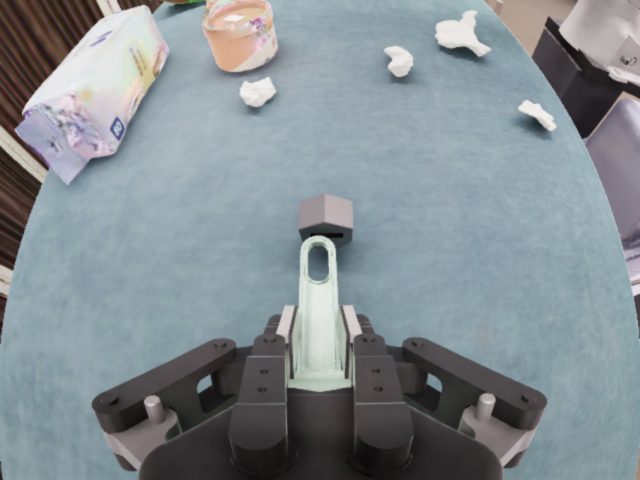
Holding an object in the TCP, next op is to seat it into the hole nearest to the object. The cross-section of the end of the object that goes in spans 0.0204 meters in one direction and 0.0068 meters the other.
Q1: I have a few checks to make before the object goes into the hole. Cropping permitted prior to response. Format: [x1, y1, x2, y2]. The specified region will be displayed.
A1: [260, 210, 410, 360]
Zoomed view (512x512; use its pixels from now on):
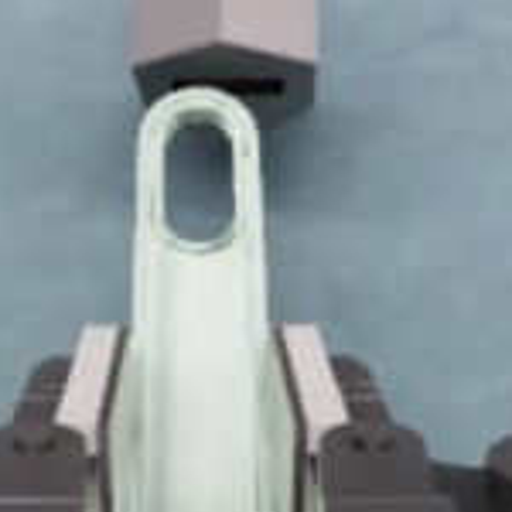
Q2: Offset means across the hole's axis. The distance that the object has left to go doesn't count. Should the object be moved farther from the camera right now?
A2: Yes
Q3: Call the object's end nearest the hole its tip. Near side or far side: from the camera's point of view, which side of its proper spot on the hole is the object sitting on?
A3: Near side
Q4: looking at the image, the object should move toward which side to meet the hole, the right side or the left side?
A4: the right side
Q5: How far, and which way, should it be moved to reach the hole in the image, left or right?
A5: 5 mm right
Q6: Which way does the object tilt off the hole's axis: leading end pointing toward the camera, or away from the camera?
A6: away
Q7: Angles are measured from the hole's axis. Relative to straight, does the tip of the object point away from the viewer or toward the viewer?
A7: away
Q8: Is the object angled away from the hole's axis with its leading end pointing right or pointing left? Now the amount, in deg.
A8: left, 1.1°
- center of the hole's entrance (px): (226, 87)
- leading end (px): (198, 94)
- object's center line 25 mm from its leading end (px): (199, 226)
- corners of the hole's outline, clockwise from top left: (166, 80), (283, 78), (283, 94), (170, 96)
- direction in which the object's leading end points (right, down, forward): [-0.01, -0.88, 0.48]
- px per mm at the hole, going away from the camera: 2.2
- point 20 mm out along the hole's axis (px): (225, 191)
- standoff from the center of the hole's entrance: 4 mm
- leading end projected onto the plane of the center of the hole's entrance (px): (198, 74)
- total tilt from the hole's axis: 5.7°
